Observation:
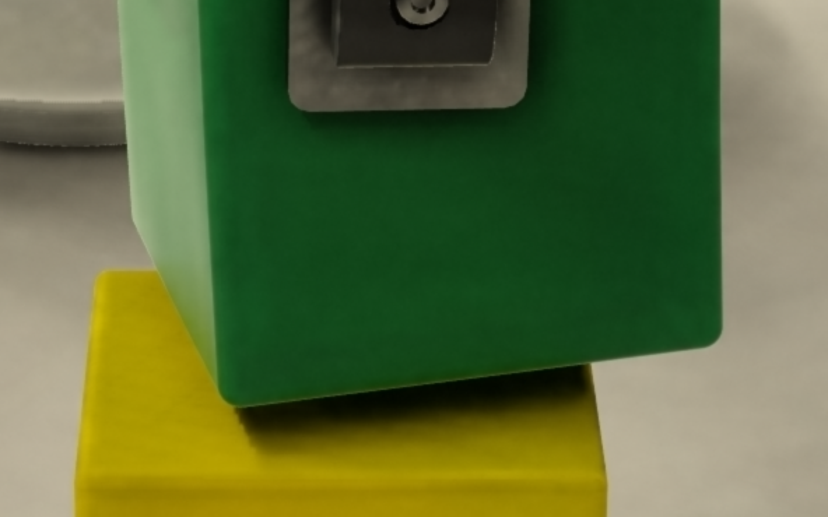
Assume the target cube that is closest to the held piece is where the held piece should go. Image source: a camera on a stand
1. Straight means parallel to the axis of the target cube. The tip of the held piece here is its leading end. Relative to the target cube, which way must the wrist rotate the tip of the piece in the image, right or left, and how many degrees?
Left, 3 degrees
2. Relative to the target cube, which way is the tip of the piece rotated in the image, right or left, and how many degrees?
Right, 3 degrees
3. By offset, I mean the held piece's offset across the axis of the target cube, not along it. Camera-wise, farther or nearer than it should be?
Farther
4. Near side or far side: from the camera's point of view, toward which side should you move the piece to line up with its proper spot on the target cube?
Near side
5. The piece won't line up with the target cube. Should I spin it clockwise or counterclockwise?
Spin it 12° clockwise.
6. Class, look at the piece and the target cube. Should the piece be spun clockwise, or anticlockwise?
clockwise
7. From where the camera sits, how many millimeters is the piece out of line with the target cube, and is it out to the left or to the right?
7.6 mm, to the right
